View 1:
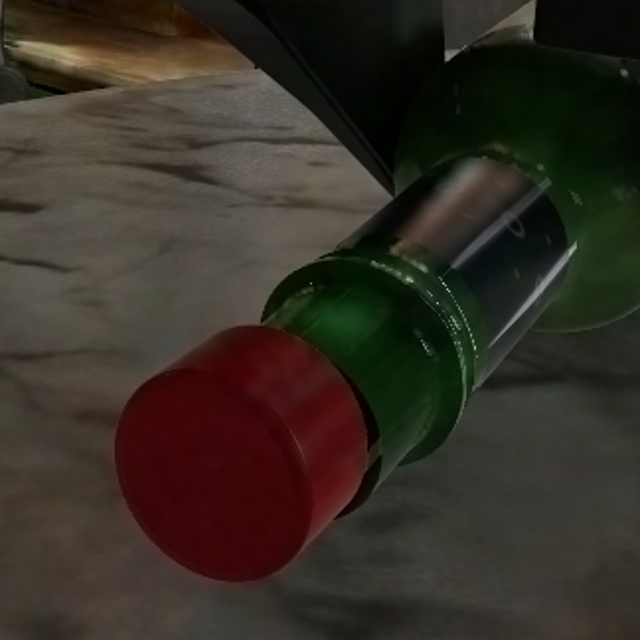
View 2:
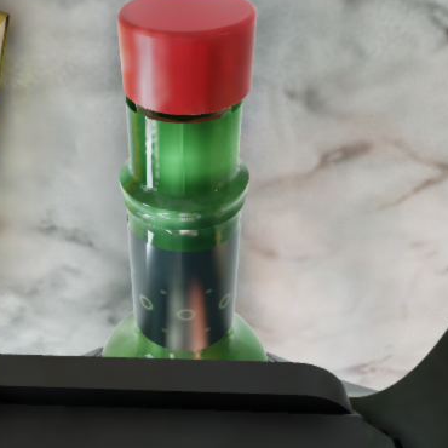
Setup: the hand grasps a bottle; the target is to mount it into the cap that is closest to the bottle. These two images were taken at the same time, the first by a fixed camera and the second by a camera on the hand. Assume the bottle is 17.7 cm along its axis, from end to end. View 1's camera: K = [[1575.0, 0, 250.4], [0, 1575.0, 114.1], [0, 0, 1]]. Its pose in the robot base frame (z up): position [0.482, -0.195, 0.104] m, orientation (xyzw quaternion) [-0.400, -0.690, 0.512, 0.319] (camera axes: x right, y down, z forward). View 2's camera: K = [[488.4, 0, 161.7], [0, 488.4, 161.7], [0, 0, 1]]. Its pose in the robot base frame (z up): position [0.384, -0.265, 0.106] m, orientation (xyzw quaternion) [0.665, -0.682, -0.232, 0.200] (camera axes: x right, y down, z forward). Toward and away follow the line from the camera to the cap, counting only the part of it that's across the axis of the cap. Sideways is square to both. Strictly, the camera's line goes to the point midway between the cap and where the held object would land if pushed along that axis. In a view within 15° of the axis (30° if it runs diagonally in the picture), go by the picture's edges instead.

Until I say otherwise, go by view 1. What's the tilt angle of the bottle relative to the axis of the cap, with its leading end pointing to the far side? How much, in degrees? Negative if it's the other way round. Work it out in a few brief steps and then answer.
Leading end at [290, 430]
50 mm back along its center line: [460, 263]
If it were straight, that would be at [455, 287]
The difference has a component of 19.8 px to the near side
At about 6.38 px/mm, that's 19.8 / 6.38 = 3.1 mm
Its rear end leans asin(3.1 / 50) = 4° that way, so its leading end points to the far side
So: 4

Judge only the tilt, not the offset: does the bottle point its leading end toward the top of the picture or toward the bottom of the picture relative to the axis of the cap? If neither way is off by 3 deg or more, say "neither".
neither
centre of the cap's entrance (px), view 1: [270, 426]
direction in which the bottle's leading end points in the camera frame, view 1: [-0.49, 0.29, -0.82]
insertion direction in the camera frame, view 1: [-0.48, 0.23, -0.85]
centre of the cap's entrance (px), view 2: [186, 83]
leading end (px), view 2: [183, 96]
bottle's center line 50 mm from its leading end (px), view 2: [184, 285]
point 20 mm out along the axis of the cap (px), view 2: [187, 170]
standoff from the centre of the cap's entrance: 3.9 mm
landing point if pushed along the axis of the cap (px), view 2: [183, 78]
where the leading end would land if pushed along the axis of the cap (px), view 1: [274, 445]

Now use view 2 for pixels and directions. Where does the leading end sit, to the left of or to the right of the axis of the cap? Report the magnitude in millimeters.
left, 0.6 mm

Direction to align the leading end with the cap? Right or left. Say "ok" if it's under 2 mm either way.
ok
